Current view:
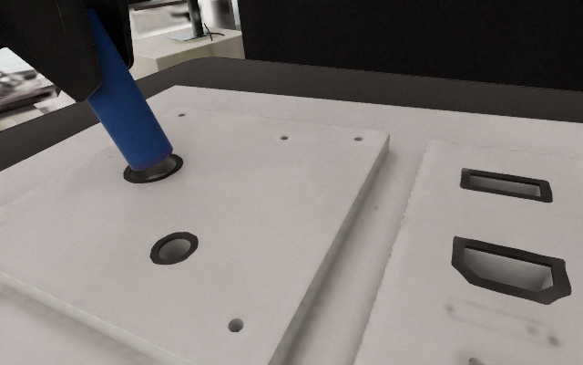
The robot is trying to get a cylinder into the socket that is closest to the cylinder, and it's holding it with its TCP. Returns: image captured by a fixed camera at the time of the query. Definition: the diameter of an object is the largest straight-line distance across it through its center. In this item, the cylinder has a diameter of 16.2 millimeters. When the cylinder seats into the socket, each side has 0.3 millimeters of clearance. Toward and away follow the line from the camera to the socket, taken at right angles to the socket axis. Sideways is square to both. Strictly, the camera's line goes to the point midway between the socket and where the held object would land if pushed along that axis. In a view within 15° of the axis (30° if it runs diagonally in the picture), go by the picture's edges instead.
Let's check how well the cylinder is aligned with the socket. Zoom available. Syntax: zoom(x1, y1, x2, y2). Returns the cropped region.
zoom(60, 40, 260, 240)
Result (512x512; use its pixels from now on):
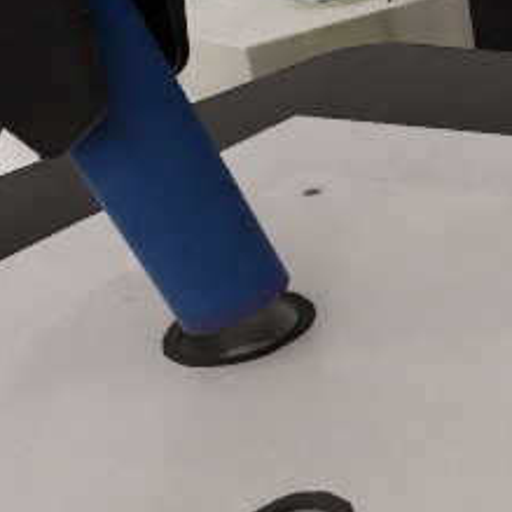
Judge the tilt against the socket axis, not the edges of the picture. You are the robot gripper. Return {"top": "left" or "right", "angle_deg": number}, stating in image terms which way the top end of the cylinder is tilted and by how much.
{"top": "left", "angle_deg": 12}
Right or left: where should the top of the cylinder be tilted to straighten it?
right
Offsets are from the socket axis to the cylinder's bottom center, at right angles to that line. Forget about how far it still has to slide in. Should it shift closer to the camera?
No
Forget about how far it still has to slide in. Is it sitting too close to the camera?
Yes
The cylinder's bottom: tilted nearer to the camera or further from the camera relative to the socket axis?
nearer
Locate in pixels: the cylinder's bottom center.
[239, 304]
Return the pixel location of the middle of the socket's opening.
[238, 326]
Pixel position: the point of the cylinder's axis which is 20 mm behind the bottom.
[160, 176]
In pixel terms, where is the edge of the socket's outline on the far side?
[230, 301]
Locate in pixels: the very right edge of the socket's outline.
[297, 310]
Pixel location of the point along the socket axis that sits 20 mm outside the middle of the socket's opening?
[196, 200]
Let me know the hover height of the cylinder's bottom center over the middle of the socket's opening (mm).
5.2 mm
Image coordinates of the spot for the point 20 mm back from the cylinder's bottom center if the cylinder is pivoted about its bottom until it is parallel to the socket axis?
[195, 171]
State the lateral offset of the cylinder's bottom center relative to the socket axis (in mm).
3.9 mm
